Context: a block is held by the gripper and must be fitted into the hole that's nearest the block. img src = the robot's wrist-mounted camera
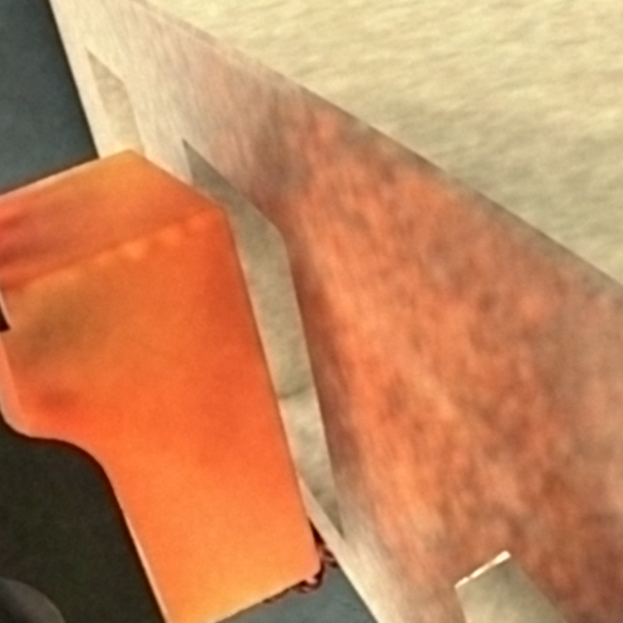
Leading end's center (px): [229, 356]
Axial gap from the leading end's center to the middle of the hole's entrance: 8.8 mm

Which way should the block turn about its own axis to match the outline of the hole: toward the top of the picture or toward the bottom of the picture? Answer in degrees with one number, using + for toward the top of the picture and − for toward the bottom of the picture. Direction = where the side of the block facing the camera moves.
-7

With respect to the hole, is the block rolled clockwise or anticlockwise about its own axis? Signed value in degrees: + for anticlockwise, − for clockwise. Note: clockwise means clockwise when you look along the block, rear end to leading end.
7
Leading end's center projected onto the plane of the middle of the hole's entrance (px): [284, 332]

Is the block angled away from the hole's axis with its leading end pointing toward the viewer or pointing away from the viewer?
Away

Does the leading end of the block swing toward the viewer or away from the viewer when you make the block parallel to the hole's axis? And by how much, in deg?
Toward, 5 degrees

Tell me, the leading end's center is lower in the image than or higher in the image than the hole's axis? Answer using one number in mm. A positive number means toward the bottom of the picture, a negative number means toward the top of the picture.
-0.4

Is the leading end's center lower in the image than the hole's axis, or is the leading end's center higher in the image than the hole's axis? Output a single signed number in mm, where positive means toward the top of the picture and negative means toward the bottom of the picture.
0.4

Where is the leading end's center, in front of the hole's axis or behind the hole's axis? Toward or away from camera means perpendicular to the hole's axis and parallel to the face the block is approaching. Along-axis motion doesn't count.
In front

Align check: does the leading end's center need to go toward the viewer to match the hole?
No

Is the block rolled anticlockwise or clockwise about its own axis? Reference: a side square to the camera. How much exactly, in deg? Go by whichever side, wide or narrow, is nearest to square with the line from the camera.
Clockwise, 31 degrees

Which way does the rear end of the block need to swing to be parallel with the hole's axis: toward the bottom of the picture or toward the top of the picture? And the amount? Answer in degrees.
Up, 2 degrees

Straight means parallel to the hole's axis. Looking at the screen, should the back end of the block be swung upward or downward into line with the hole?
upward
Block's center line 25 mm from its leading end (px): [68, 427]
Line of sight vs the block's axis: 76 degrees
